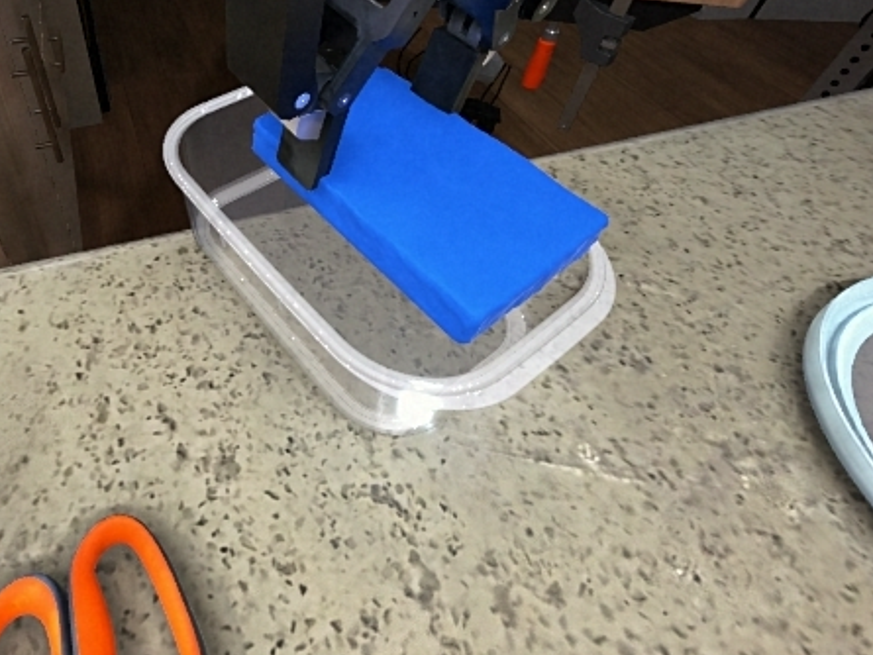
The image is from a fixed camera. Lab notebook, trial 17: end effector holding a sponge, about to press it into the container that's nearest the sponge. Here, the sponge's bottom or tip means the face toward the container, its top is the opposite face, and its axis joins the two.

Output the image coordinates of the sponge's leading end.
(407, 195)
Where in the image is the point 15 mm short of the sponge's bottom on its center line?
(417, 167)
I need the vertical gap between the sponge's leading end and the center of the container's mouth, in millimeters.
14.8 mm
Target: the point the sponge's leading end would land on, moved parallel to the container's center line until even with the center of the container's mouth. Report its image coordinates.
(400, 221)
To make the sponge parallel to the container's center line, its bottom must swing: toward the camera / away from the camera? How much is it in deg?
Toward, 0.2°
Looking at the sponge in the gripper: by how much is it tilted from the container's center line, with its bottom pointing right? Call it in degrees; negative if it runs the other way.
-2.4
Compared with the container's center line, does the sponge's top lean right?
Yes
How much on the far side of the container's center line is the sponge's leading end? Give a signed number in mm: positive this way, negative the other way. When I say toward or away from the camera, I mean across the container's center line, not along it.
-16.7
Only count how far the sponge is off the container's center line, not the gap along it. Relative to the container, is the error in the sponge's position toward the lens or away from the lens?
Toward the lens
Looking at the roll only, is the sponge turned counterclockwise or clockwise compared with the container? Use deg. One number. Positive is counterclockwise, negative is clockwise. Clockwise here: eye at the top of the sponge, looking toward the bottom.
-0.1
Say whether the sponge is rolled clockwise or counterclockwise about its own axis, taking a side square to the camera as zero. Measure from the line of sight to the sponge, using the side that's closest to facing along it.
Clockwise
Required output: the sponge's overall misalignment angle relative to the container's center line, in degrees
2.4°
